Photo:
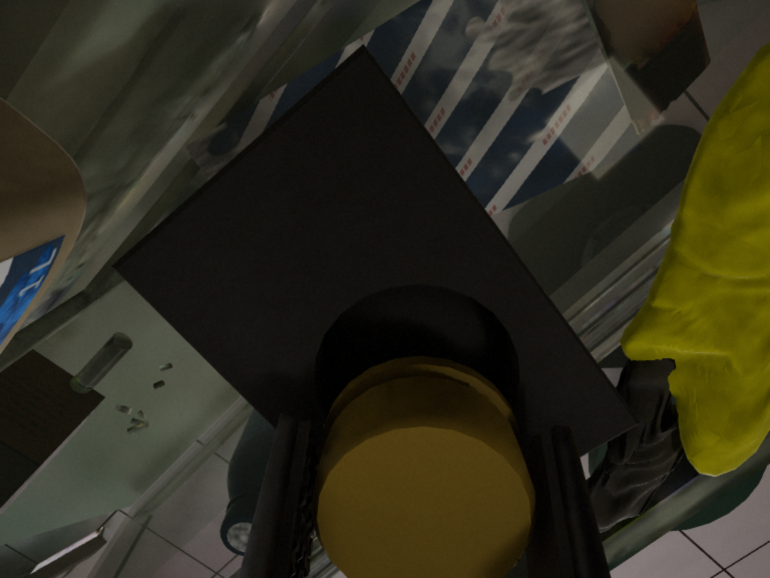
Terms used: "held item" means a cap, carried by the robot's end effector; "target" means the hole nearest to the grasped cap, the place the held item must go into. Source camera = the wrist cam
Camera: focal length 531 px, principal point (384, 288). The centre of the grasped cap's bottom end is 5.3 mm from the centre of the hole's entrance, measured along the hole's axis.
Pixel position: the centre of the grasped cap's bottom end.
(420, 446)
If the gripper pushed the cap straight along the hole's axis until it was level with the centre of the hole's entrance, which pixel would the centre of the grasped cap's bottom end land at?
(419, 433)
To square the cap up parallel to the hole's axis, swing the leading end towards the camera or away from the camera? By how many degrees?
5° towards
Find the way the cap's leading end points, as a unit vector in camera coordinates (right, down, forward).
[0.04, -0.28, 0.96]
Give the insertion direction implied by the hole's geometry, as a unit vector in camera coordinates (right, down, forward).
[0.02, -0.35, 0.93]
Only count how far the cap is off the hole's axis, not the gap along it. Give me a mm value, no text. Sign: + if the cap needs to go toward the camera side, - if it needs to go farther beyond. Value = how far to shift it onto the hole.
14.6
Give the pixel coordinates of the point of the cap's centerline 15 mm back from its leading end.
(421, 488)
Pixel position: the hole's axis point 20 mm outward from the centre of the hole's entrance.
(419, 432)
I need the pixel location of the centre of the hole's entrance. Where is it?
(416, 380)
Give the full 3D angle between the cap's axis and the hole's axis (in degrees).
5
